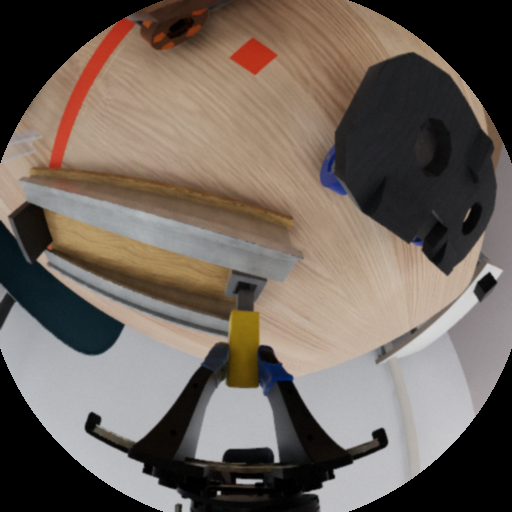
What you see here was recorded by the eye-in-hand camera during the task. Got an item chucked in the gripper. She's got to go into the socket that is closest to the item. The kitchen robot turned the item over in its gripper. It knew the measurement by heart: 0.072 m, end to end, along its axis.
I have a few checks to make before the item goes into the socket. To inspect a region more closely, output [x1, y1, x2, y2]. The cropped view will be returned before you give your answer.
[180, 260, 280, 360]
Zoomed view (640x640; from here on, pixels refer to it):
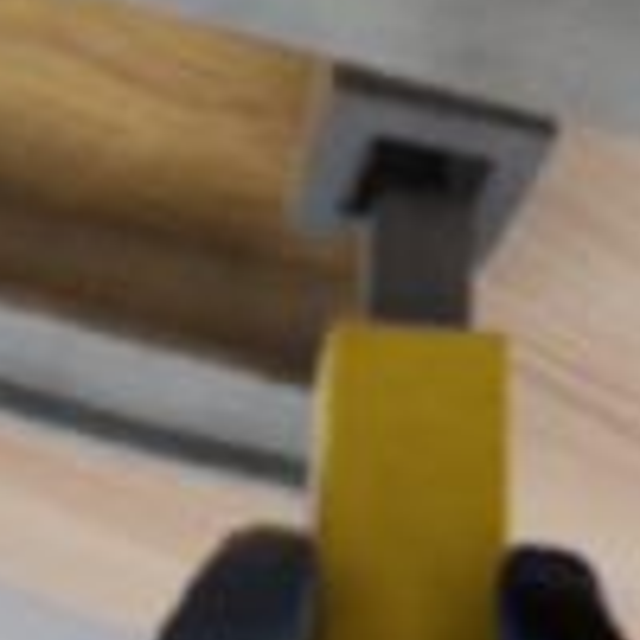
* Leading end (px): [417, 208]
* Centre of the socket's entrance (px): [414, 187]
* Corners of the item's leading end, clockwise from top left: [379, 183], [469, 194], [452, 231], [368, 222]
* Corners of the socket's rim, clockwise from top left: [371, 137], [491, 162], [454, 233], [341, 210]
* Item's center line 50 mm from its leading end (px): [398, 617]
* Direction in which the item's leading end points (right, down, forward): [0.02, -0.79, 0.61]
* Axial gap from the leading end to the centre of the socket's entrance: 3.1 mm
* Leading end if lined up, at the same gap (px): [414, 206]
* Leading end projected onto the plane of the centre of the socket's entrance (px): [417, 189]
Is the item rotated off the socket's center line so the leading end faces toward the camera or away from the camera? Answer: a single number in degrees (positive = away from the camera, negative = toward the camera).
-12
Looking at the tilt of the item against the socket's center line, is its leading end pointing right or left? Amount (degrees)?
Right, 1 degree
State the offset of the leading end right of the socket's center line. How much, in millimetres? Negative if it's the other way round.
0.4
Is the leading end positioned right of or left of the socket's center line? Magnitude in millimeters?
Right, 0.4 mm
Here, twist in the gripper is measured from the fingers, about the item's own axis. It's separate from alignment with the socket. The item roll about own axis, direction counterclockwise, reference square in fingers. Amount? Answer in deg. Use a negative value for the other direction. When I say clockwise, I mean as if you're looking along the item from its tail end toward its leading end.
-5
